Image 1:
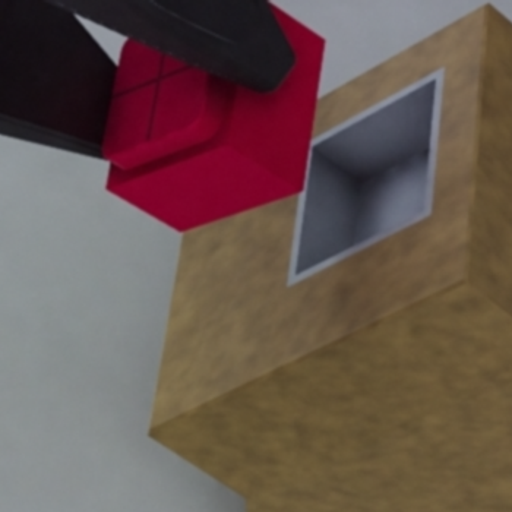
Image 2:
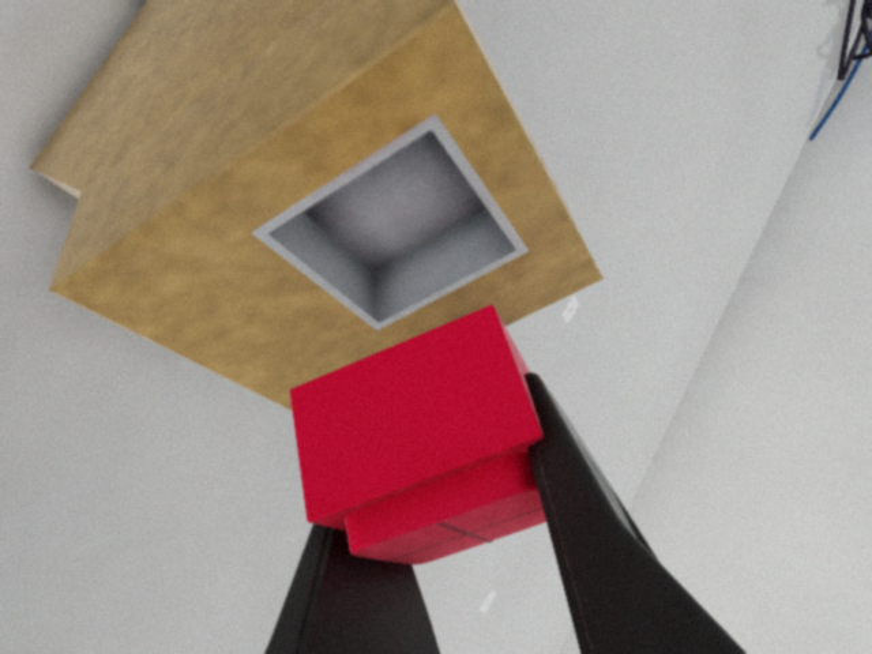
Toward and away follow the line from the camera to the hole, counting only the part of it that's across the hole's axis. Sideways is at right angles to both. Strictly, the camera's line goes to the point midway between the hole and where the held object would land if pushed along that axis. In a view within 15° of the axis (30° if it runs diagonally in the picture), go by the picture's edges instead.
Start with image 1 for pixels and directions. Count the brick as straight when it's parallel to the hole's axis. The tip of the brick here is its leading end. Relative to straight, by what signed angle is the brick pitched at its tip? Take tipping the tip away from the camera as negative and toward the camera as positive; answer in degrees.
-6°

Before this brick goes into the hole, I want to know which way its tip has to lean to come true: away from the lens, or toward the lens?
Toward the lens

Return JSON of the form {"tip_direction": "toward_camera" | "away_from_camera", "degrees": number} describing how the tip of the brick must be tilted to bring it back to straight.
{"tip_direction": "toward_camera", "degrees": 6}

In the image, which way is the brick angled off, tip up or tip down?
Tip up

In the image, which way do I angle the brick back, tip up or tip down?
Tip down

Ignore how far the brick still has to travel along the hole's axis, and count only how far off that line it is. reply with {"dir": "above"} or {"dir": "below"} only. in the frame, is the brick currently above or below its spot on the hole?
{"dir": "below"}

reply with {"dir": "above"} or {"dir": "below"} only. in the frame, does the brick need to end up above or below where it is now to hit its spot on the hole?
{"dir": "above"}

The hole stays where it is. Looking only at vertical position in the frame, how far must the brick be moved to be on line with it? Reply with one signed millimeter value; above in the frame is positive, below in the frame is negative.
+6.9 mm

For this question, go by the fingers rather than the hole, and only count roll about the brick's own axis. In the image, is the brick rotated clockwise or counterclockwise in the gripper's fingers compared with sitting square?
clockwise

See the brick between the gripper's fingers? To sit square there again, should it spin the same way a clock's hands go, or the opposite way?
It should spin the opposite way to a clock's hands, by 10°.

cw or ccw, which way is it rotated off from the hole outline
cw
